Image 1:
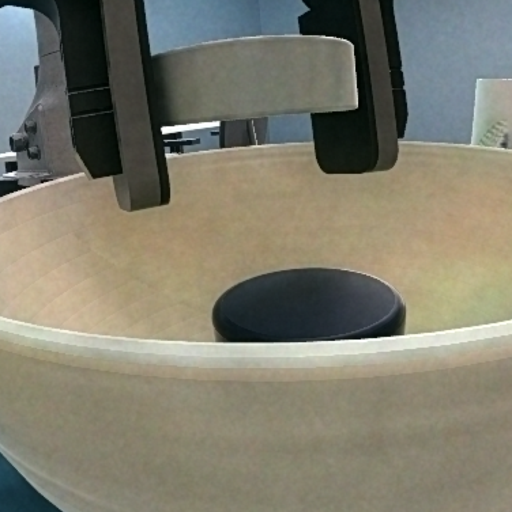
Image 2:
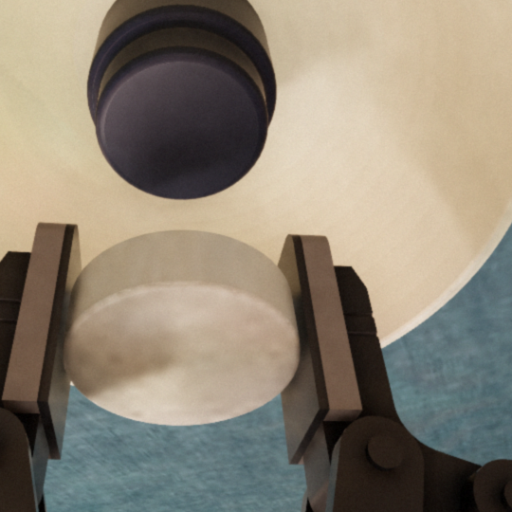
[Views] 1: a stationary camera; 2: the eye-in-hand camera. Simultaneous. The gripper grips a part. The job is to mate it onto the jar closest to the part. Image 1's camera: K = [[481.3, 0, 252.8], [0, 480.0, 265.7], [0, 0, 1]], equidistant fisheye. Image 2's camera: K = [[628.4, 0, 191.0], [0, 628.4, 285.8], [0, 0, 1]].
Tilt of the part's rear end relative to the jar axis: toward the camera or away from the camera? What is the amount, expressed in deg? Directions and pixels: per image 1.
0°
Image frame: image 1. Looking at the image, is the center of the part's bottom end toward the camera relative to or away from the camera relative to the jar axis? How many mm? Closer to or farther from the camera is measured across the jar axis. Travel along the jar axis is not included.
14.5 mm away
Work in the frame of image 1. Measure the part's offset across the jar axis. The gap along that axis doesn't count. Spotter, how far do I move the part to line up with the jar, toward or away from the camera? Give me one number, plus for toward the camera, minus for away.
+14.5 mm
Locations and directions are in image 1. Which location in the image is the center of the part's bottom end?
(251, 116)
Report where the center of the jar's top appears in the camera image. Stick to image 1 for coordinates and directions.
(308, 297)
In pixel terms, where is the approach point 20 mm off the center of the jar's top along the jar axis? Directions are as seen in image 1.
(303, 184)
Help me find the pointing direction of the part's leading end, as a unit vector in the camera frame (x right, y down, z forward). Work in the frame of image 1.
[0.09, 0.94, 0.32]
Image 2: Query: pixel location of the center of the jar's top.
(181, 135)
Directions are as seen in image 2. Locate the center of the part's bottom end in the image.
(181, 309)
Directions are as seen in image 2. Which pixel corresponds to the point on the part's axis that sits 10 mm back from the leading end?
(181, 354)
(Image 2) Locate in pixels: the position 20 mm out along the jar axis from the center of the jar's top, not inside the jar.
(181, 198)
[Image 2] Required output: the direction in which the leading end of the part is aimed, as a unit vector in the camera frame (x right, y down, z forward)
[-0.02, -0.73, 0.68]
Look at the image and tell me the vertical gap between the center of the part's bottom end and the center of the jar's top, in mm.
31.3
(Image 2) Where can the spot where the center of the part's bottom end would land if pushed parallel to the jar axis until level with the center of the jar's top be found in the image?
(181, 201)
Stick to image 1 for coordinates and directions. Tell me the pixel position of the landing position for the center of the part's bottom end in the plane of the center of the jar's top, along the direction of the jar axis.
(263, 271)
